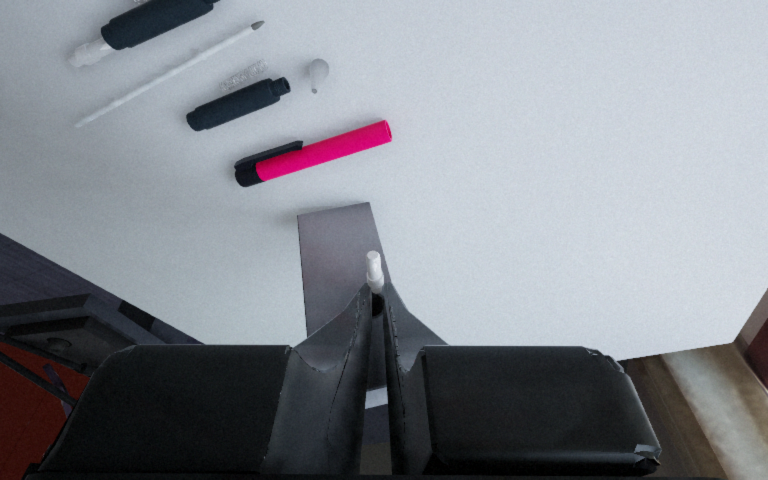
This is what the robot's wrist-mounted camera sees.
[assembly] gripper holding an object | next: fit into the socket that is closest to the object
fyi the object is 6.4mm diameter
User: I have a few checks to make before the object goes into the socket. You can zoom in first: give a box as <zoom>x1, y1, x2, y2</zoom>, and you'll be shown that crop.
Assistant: <zoom>330, 250, 440, 360</zoom>
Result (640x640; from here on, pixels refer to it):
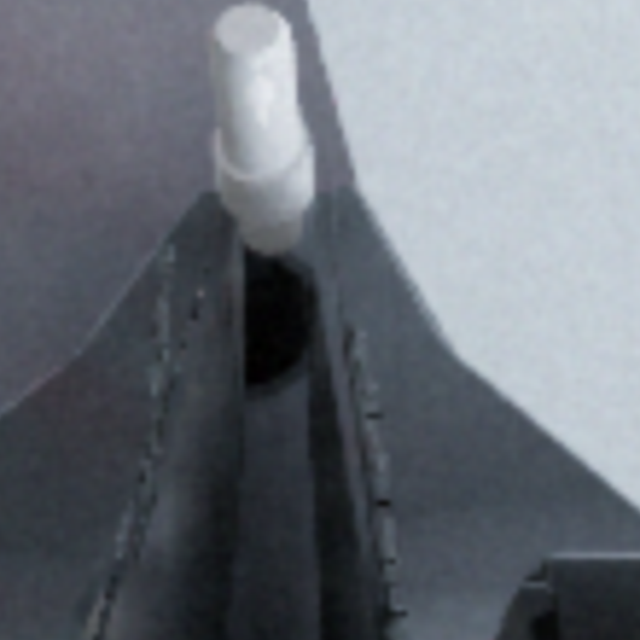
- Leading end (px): [271, 227]
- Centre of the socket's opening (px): [239, 319]
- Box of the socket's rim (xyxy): [163, 253, 314, 389]
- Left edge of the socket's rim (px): [162, 330]
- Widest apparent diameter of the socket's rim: 155 px
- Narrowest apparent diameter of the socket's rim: 132 px
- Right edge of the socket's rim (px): [316, 308]
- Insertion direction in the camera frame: [0.05, 0.66, 0.75]
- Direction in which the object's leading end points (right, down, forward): [0.05, 0.65, 0.76]
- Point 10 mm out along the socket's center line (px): [228, 246]
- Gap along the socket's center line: 0.0157 m
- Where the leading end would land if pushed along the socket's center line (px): [285, 344]
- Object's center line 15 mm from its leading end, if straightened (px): [255, 96]

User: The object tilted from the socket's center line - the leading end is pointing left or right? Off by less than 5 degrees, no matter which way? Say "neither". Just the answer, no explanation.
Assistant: neither

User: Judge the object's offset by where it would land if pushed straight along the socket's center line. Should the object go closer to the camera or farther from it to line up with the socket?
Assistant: Farther

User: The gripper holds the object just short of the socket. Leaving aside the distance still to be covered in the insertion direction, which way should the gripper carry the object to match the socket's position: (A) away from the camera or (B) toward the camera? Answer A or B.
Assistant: A
